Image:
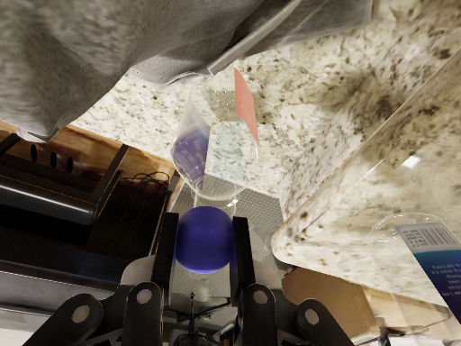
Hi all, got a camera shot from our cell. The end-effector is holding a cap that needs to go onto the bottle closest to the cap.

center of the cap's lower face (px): (205, 228)
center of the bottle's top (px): (214, 209)
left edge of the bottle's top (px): (193, 208)
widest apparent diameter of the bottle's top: 43 px
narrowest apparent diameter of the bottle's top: 28 px
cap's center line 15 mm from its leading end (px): (204, 248)
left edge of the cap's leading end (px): (177, 227)
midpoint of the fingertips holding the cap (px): (205, 225)
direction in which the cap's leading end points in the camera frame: [-0.05, -0.45, 0.89]
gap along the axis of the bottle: 12.4 mm
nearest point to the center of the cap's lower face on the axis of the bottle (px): (213, 226)
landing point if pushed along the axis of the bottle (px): (207, 211)
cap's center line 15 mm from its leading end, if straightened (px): (203, 252)
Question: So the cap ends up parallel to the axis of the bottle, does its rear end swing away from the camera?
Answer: yes
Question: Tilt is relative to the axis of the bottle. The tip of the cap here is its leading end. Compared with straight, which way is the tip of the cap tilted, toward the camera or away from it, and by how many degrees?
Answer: Away from the camera, 14°
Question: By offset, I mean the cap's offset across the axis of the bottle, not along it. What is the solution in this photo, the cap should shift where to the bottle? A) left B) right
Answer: B
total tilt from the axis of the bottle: 14 deg
